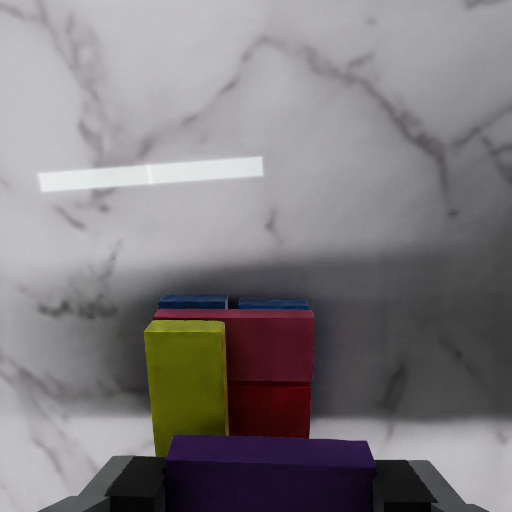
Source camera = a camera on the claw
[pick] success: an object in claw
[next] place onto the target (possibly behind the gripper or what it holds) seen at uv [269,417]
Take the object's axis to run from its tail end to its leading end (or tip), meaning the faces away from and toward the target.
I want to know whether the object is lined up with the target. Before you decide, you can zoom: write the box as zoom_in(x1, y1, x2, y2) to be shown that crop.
zoom_in(140, 202, 450, 512)
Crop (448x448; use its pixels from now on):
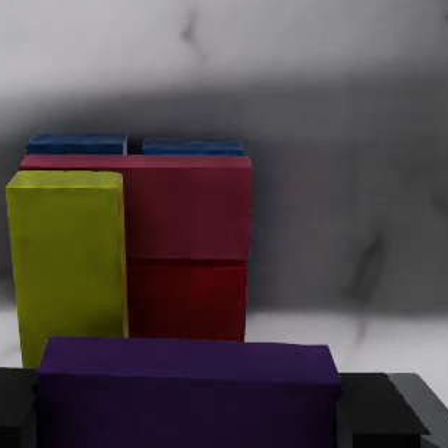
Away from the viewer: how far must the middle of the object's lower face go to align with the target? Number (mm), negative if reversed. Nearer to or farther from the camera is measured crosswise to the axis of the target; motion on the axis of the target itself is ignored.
0
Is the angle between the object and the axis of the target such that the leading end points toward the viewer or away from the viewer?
Toward
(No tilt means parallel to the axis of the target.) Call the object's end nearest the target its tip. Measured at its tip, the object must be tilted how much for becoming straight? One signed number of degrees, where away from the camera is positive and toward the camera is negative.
+4°
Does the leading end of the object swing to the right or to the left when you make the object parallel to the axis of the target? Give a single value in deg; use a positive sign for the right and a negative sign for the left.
0
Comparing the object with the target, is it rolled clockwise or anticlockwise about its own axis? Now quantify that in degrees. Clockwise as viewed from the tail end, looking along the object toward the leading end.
Clockwise, 1 degree
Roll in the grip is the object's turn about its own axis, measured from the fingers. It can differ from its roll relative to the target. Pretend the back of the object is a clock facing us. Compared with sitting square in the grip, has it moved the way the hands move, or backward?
It has moved the way the hands move, 2°.
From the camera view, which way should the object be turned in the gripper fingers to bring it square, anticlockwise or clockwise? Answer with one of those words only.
anticlockwise
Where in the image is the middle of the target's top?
[187, 311]
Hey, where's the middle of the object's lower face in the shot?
[186, 387]
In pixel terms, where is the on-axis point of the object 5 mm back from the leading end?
[186, 416]
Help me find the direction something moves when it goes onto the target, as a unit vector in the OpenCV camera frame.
[0.03, -0.23, 0.97]
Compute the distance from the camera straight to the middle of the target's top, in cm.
10.7 cm
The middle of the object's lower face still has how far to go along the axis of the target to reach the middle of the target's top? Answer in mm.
18 mm
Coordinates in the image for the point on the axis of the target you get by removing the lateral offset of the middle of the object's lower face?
[187, 388]
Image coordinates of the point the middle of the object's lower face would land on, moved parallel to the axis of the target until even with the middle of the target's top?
[186, 310]
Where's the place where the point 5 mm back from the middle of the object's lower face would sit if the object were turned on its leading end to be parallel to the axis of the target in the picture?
[186, 414]
